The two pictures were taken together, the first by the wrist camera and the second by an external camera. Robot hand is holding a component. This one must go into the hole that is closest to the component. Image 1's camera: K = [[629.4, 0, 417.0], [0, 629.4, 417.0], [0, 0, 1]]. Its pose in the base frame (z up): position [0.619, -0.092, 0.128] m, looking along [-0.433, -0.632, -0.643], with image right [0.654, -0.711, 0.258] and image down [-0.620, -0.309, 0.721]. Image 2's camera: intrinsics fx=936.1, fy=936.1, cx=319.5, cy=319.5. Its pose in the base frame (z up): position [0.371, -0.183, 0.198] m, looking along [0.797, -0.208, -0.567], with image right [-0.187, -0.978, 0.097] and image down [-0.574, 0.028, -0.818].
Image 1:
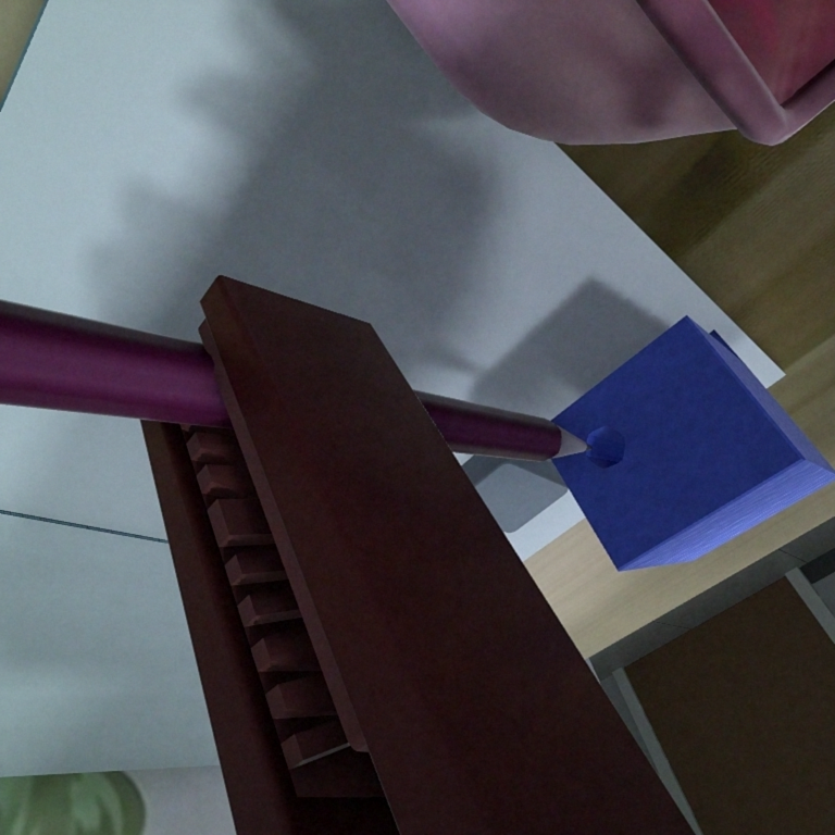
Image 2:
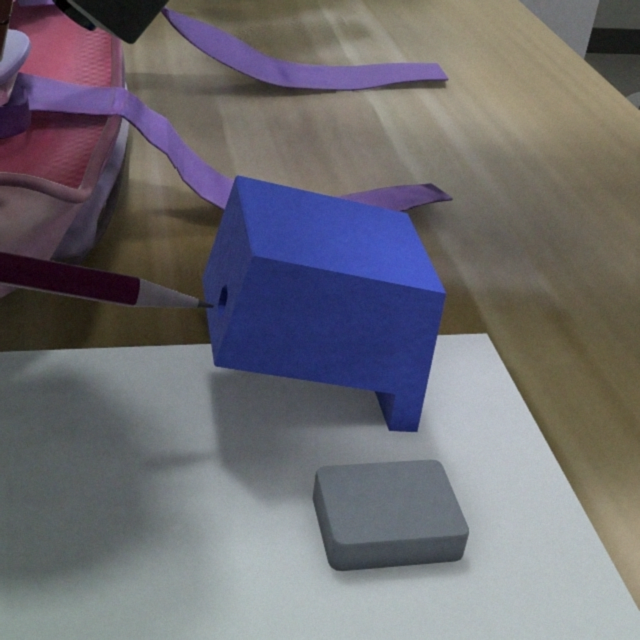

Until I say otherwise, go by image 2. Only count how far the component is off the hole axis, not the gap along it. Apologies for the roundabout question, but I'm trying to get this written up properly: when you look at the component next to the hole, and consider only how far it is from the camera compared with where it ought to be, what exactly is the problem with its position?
It's too close to the camera
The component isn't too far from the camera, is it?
No, it isn't.
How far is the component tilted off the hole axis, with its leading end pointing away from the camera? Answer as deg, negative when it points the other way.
1
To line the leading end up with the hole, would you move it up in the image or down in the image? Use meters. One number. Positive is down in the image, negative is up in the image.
-0.0019
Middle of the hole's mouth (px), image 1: (605, 447)
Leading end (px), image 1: (590, 447)
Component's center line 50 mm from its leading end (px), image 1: (455, 425)
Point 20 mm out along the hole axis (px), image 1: (563, 437)
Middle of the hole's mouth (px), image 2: (222, 300)
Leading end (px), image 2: (213, 306)
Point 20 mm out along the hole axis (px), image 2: (150, 287)
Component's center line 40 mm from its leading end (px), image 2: (62, 279)
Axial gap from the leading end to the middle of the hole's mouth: 0.0026 m
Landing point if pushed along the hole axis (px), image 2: (222, 308)
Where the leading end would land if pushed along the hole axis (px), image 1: (595, 448)
